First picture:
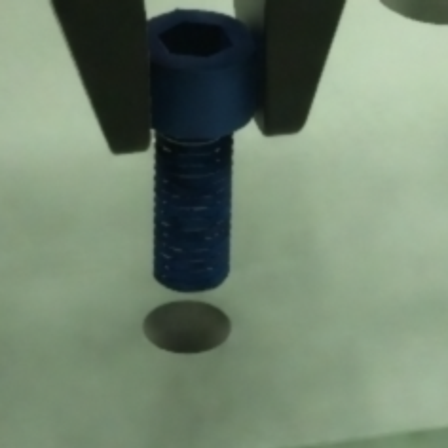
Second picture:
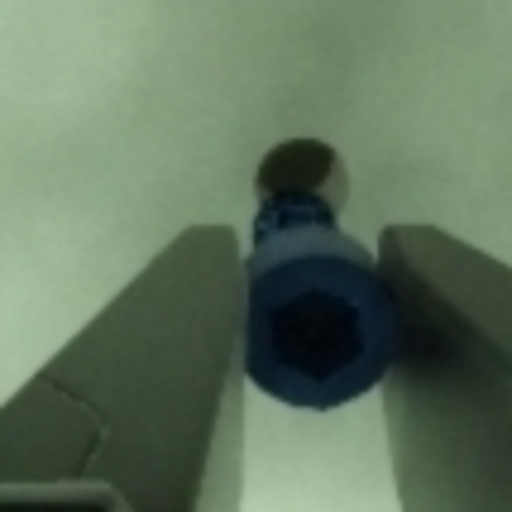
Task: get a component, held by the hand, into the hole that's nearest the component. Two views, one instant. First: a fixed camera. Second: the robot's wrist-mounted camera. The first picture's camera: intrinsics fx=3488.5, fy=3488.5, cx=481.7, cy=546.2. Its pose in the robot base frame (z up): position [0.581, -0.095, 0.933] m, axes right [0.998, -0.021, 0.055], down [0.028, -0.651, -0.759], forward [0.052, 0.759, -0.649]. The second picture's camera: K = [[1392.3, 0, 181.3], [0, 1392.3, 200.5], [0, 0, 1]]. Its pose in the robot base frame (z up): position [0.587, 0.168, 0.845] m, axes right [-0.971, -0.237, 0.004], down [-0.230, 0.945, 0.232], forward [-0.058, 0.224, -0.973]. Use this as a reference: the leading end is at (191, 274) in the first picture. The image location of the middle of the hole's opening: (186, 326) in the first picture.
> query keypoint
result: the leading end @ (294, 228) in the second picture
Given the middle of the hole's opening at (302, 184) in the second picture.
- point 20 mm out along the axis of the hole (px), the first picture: (187, 165)
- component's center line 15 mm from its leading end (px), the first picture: (193, 150)
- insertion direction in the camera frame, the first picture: [-0.06, 0.76, 0.65]
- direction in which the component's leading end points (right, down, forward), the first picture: [-0.07, 0.78, 0.62]
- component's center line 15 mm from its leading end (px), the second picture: (304, 279)
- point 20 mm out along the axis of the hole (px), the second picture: (324, 238)
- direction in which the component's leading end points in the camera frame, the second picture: [0.02, -0.26, 0.96]
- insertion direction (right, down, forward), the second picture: [0.00, -0.23, 0.97]
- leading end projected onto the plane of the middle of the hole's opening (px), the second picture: (290, 217)
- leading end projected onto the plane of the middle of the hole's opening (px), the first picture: (191, 306)
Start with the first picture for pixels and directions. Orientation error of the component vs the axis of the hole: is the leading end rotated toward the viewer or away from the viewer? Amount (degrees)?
2.1° toward
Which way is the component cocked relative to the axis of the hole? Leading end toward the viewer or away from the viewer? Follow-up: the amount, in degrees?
2.1° toward
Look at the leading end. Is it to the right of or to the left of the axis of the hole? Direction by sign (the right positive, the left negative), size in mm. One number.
0.4
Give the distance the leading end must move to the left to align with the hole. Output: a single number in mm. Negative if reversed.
0.4
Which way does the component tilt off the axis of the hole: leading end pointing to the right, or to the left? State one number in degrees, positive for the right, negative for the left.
-0.8
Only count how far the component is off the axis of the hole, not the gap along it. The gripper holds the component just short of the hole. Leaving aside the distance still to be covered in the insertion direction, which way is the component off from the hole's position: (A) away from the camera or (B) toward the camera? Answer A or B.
A
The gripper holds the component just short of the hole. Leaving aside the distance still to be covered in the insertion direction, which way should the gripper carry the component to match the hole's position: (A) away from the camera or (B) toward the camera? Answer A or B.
B
